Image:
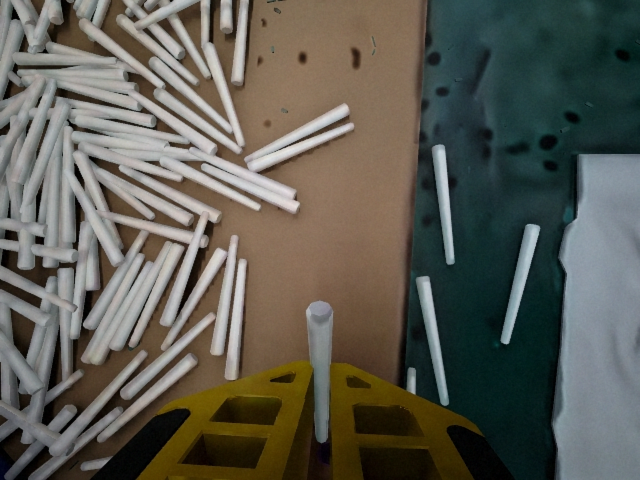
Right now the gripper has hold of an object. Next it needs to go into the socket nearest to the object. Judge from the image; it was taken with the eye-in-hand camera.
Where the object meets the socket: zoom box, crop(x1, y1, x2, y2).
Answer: crop(260, 350, 390, 480)
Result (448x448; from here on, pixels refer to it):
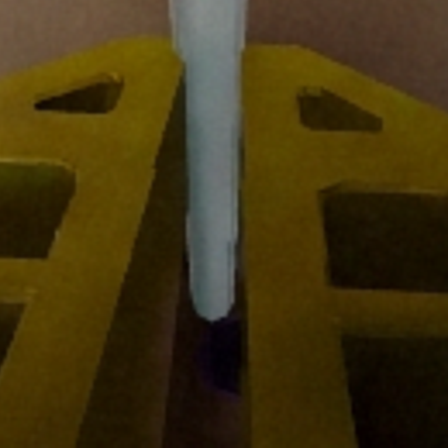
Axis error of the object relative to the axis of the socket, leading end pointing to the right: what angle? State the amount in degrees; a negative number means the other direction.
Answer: 0
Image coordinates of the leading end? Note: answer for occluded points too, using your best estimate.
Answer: (212, 305)
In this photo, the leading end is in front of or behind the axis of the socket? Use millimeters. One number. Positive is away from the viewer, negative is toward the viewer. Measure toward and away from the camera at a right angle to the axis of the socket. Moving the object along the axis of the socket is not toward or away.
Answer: 3.8
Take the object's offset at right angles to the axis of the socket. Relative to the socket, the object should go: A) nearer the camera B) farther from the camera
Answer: A
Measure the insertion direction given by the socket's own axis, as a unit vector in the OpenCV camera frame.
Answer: [0.02, 0.89, 0.46]
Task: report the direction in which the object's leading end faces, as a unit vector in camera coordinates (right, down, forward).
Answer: [0.01, 0.84, 0.54]
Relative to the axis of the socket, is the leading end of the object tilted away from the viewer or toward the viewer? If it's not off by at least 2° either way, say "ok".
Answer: Away
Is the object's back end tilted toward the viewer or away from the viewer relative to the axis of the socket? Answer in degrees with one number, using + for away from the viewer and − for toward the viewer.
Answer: -5
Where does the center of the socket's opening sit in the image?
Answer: (238, 356)
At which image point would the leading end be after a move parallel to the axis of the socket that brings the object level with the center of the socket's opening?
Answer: (212, 312)
